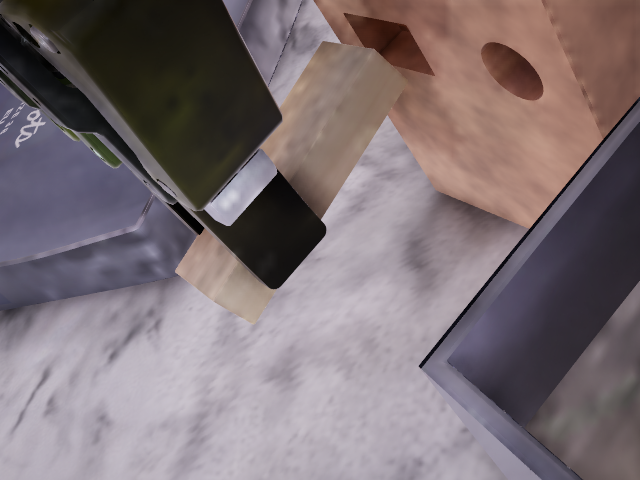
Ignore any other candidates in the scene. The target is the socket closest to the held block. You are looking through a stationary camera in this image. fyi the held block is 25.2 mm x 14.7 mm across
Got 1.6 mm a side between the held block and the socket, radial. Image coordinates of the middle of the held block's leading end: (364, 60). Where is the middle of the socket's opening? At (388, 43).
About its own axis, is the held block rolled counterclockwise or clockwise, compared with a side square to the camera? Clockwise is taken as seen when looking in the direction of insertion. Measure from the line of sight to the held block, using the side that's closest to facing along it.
Clockwise
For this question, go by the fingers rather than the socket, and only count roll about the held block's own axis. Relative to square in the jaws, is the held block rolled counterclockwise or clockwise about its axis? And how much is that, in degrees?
Counterclockwise, 1°
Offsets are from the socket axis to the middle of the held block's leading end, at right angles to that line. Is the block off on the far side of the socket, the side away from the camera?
No
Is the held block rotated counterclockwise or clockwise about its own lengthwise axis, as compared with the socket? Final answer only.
Counterclockwise
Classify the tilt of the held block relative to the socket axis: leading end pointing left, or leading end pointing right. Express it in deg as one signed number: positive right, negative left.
-11
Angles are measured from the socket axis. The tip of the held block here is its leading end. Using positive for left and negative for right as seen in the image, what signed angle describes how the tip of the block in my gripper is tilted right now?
11°
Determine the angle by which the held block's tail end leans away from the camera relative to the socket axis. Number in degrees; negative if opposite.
6
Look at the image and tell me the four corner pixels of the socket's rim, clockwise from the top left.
(342, 12), (406, 24), (435, 76), (372, 60)
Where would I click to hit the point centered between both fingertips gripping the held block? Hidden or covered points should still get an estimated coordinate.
(269, 241)
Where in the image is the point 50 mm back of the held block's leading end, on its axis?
(264, 216)
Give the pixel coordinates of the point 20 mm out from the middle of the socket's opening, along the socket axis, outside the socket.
(339, 94)
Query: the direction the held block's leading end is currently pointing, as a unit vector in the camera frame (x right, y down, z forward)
[0.53, -0.84, 0.06]
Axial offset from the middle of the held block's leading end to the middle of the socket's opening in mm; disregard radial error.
8.4 mm
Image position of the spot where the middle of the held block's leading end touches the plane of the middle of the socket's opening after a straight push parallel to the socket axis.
(385, 38)
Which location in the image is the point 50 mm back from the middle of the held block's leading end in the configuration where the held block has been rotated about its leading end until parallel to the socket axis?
(237, 192)
